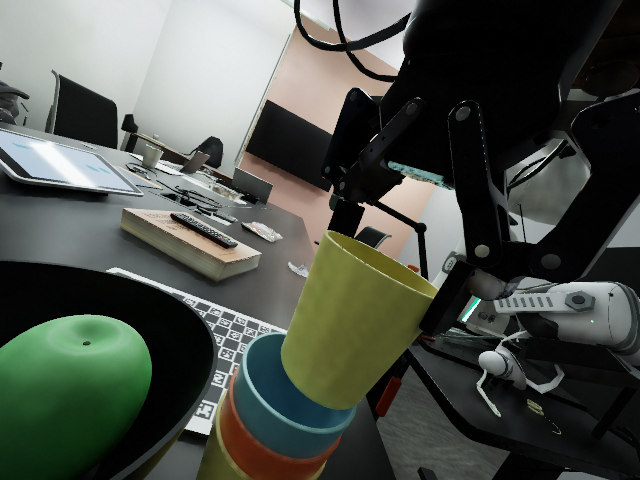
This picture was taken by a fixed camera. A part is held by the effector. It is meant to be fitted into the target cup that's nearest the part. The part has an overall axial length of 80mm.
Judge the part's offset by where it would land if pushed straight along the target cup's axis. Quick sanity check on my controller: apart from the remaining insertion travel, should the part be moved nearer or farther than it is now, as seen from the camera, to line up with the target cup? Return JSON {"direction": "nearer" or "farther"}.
{"direction": "nearer"}
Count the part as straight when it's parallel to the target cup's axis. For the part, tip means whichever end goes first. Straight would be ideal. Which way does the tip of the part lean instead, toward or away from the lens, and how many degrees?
Away from the lens, 2°
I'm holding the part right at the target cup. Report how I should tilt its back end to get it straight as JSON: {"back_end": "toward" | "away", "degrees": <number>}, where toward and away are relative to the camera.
{"back_end": "away", "degrees": 2}
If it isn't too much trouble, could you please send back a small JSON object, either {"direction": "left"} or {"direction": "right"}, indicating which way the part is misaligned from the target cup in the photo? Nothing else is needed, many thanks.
{"direction": "right"}
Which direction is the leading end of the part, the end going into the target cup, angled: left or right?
left
